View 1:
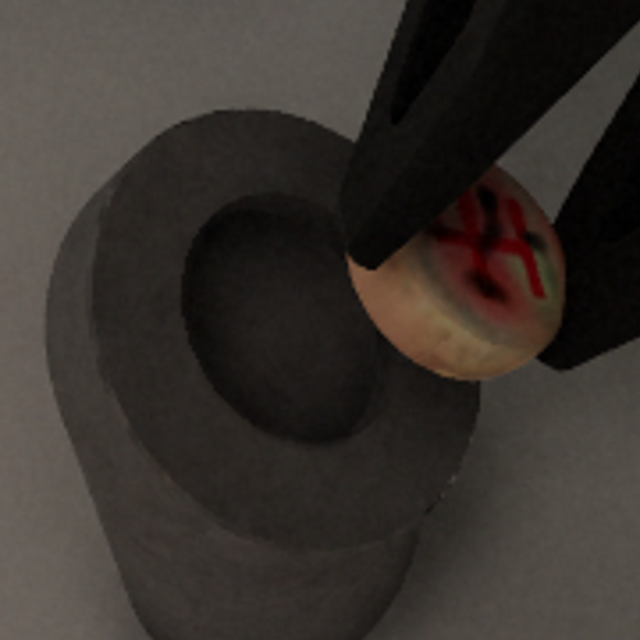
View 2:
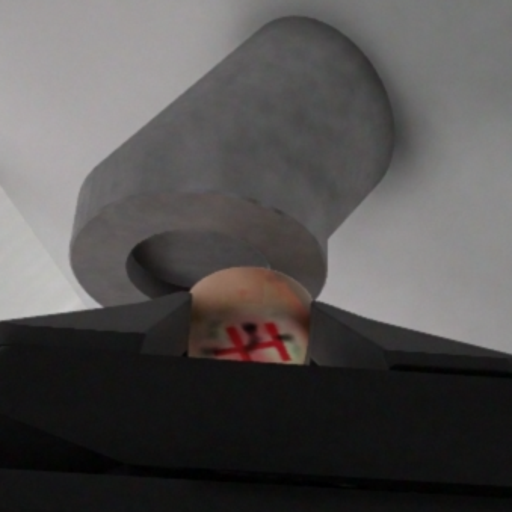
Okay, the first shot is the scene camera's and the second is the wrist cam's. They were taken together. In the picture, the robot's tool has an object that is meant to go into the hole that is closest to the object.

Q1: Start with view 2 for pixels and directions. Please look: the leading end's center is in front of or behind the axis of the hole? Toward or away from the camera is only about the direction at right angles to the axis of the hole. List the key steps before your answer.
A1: View 2: leading end at (250, 306), hole at (198, 273)
View 1: leading end at (432, 278), hole at (296, 313)
Let g be the gap along the axis, d the offset away from view 2's camera, and s the offset to the right in view 2
s ≈ 11.0 mm
In view 2 it looks 5.9 mm out along the axis: 0.83 g + 0.56 d - 0.02 s = 5.9
In view 1 it looks 16.1 mm out along the axis: 0.58 g - 0.65 d + 0.5 s = 16.1
Solving: g = 11.5 mm, d = -6.1 mm
So: In front

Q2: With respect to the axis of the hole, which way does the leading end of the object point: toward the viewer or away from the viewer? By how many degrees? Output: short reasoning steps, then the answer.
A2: If it were straight, the object would be seen about 58° from end-on
It's seen about 50° from end-on
Its tail end leans 58 - 50 = 8° toward the viewer, so its leading end points away from the viewer
So: Away, 8 degrees
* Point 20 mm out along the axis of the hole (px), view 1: (384, 258)
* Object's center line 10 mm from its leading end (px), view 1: (482, 241)
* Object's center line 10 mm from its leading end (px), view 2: (248, 345)
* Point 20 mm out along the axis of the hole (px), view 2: (192, 354)
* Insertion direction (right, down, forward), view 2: [0.02, -0.85, 0.53]
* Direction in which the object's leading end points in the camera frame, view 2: [0.01, -0.77, 0.63]
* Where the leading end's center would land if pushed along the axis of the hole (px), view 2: (252, 259)
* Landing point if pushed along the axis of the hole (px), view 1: (381, 308)
